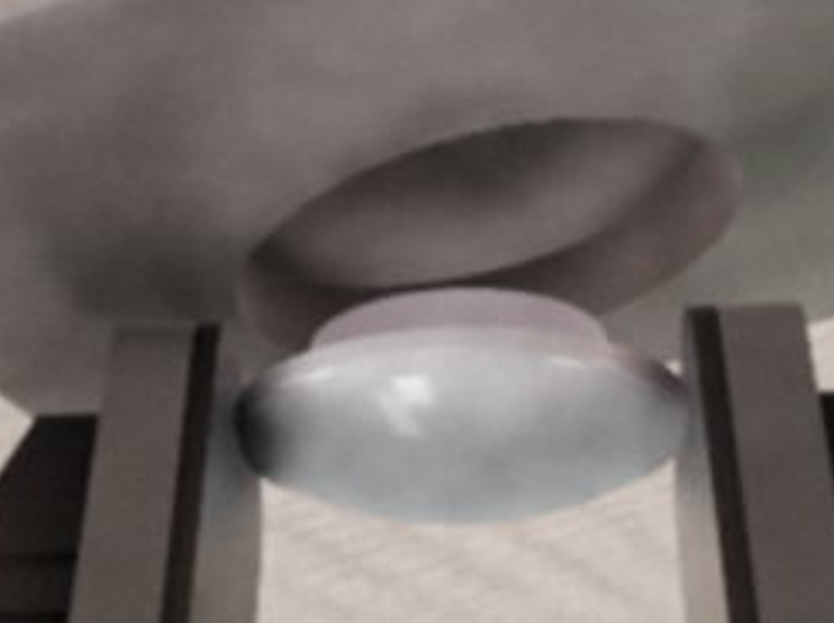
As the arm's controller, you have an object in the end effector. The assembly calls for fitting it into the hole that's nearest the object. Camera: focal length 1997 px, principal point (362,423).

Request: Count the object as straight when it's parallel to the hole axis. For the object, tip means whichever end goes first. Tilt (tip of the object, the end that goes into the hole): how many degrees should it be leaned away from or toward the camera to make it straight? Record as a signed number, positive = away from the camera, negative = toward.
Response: -1.6°
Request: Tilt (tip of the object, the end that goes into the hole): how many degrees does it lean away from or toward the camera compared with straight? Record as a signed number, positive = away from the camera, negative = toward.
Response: 1.6°
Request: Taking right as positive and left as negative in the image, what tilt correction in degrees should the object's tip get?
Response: -10.7°
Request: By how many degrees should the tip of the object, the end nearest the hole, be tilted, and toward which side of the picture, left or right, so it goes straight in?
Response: 10.7° to the left
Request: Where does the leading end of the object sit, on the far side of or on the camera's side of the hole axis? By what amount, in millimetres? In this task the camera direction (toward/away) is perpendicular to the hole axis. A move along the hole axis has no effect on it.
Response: Camera's side, 4 mm
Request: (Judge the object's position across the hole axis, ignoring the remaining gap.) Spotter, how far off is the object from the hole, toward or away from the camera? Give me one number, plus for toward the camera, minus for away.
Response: +4 mm
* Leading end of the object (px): (458,350)
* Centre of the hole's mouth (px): (490,253)
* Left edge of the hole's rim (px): (242,315)
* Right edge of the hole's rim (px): (743,190)
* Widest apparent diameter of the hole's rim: 520 px
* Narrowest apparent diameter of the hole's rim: 214 px
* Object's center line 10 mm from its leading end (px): (462,495)
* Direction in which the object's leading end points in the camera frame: [-0.01, -0.93, 0.36]
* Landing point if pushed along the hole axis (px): (432,242)
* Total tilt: 10.8 degrees
